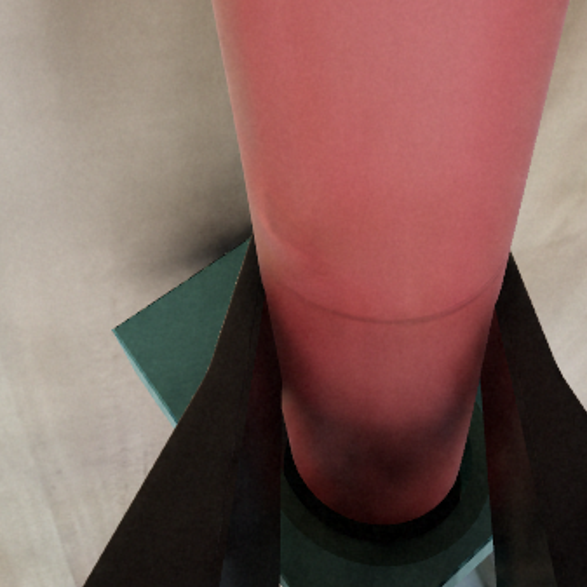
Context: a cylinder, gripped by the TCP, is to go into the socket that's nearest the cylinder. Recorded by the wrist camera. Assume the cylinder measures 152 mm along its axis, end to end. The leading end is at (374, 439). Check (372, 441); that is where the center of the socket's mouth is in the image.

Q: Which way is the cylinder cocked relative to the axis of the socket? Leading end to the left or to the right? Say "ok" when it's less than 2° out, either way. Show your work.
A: Leading end at (374, 439)
50 mm back along its center line: (377, 320)
If it were straight, that would be at (379, 342)
The difference has a component of 3.3 px to the left
At about 5.71 px/mm, that's 3.3 / 5.71 = 0.6 mm
Its back end leans asin(0.6 / 50) = 1° that way, so its leading end points to the right
=> ok
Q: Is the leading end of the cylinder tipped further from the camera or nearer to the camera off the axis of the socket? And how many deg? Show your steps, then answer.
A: If it were straight, the cylinder would be seen about 19° from end-on
It's seen about 24° from end-on
Its back end leans 24 - 19 = 5° further from the camera, so its leading end points nearer to the camera
=> 5° nearer
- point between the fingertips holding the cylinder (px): (378, 244)
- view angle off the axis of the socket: 19°
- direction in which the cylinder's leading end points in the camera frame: [0.08, 0.67, 0.74]
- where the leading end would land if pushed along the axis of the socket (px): (373, 441)
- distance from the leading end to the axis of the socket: 0.4 mm
